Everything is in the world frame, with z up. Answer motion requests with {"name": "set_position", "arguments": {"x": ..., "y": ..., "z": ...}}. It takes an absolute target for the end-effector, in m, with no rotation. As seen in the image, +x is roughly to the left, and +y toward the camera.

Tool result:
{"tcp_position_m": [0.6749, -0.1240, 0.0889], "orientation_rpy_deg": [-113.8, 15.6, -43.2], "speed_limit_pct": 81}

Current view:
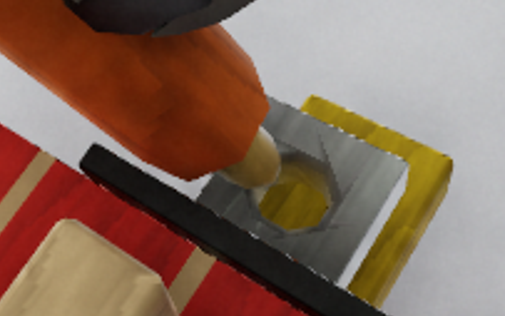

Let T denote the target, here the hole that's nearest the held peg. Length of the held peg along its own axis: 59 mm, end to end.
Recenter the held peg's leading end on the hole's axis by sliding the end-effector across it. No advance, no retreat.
{"name": "set_position", "arguments": {"x": 0.6727, "y": -0.1219, "z": 0.0889}}
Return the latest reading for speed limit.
81%
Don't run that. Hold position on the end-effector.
{"name": "set_position", "arguments": {"x": 0.6749, "y": -0.1240, "z": 0.0889}}
